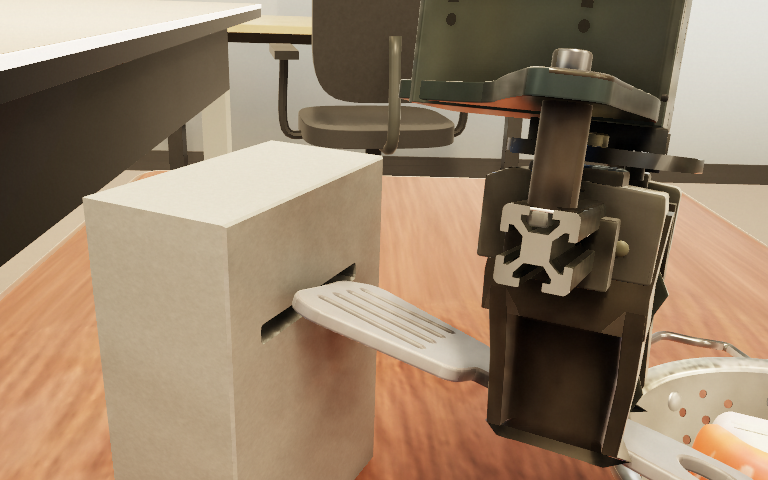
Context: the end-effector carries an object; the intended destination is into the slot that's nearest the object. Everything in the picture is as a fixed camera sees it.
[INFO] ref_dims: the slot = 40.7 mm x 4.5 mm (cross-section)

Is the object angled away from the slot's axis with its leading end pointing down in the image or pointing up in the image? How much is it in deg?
Up, 12.2°
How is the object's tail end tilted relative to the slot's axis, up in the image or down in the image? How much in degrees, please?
Down, 12.2°
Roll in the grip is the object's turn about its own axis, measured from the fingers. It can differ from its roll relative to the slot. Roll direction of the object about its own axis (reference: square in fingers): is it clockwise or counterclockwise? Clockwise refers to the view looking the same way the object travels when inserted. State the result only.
Clockwise
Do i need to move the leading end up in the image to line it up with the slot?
No
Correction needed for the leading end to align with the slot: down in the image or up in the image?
Down
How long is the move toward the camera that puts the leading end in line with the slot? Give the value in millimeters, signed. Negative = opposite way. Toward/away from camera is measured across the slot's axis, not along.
1
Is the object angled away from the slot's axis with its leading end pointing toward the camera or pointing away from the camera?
Toward
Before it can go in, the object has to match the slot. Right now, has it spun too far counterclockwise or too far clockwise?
clockwise
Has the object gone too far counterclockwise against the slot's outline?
No
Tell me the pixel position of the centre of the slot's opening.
[313, 299]
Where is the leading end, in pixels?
[319, 288]
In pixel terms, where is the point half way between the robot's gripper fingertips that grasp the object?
[557, 432]
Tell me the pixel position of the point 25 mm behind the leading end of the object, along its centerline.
[415, 336]
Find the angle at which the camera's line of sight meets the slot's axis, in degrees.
62.0°
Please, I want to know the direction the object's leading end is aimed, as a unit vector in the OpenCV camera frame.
[-0.85, -0.38, 0.35]
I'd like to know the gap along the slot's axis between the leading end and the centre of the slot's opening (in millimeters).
1 mm
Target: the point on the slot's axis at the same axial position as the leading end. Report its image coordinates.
[315, 300]
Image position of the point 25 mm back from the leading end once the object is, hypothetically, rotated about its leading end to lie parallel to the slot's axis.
[421, 311]
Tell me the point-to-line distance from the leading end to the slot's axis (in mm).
3 mm
